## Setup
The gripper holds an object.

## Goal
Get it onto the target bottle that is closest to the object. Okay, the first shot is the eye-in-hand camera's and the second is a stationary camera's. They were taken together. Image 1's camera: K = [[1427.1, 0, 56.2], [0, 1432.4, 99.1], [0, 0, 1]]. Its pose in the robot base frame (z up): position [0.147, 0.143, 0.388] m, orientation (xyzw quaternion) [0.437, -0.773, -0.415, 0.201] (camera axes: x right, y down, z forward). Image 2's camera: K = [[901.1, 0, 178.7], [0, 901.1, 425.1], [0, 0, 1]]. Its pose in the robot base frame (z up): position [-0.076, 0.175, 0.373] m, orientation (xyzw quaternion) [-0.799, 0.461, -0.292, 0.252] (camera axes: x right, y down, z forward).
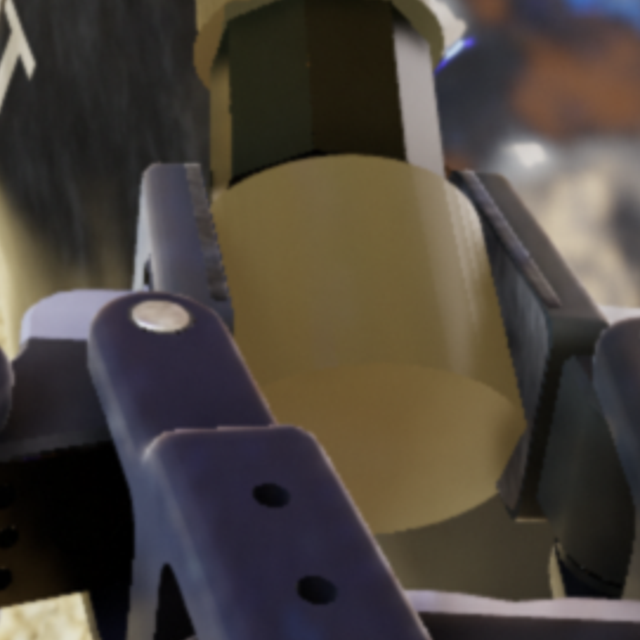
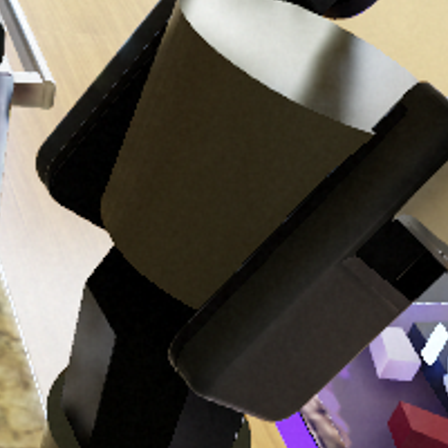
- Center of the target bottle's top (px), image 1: [328, 213]
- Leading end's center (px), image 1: [331, 249]
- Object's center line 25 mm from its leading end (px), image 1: [359, 452]
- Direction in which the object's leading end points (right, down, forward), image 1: [0.03, -0.72, 0.70]
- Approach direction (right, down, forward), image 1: [0.05, -0.82, 0.58]
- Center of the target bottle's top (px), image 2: [188, 298]
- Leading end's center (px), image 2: [221, 249]
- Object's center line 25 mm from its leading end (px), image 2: [315, 61]
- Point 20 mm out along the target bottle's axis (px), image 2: [232, 160]
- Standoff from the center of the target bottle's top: 6.6 mm
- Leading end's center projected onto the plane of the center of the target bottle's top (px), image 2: [207, 290]
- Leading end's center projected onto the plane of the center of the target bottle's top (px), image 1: [327, 197]
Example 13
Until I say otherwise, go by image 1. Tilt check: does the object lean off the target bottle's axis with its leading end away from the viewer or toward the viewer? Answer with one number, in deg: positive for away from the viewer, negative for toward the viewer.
9
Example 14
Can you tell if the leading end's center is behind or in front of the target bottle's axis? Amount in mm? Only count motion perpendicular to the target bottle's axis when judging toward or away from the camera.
In front, 3.4 mm
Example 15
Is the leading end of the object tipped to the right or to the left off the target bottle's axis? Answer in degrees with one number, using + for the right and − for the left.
-3
